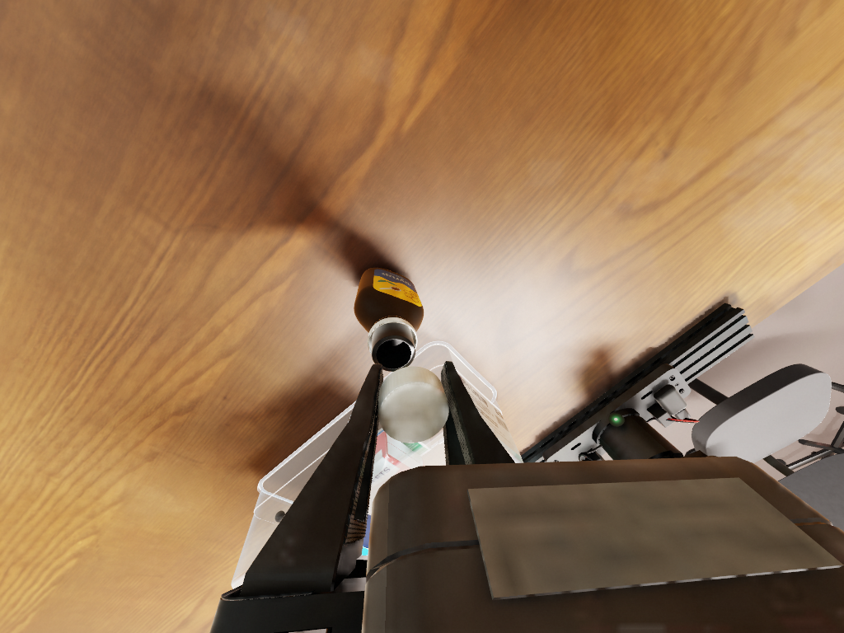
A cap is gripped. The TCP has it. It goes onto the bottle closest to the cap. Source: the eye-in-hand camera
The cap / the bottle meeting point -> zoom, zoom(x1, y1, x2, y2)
zoom(350, 320, 480, 450)
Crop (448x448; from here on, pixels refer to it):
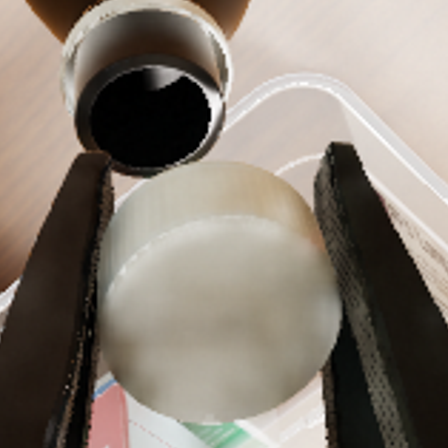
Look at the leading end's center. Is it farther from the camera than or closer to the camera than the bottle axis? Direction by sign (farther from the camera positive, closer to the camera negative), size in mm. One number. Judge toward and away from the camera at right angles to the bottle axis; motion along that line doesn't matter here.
3.5
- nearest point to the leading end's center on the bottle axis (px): (163, 250)
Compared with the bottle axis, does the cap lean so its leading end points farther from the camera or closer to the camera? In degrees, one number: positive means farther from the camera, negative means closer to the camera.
10.8
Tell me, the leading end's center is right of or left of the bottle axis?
right
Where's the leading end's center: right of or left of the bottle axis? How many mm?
6.2 mm right
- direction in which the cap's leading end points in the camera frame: [-0.13, -0.26, 0.96]
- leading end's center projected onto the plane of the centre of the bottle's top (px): (190, 131)
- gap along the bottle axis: 30.8 mm
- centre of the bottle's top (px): (151, 119)
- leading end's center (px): (211, 262)
